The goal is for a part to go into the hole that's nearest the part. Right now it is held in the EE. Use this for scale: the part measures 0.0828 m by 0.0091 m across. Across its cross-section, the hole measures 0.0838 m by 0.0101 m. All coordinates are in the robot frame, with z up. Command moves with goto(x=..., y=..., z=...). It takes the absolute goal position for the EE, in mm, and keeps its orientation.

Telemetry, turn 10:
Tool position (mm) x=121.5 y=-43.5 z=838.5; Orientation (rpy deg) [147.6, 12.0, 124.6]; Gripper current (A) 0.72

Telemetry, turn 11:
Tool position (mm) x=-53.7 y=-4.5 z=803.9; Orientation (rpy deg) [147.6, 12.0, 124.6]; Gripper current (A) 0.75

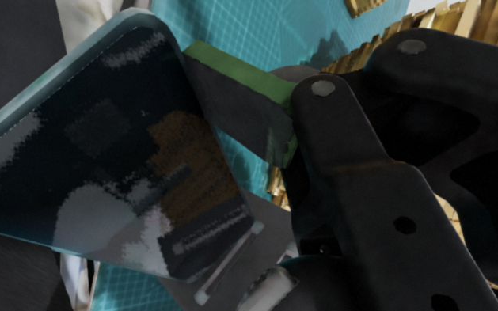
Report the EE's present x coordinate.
-53.7 mm
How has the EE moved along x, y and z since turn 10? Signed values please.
x=-175.2 y=39.0 z=-34.6
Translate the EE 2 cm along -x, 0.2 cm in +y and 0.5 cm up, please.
goto(x=-73.7, y=-2.5, z=808.9)
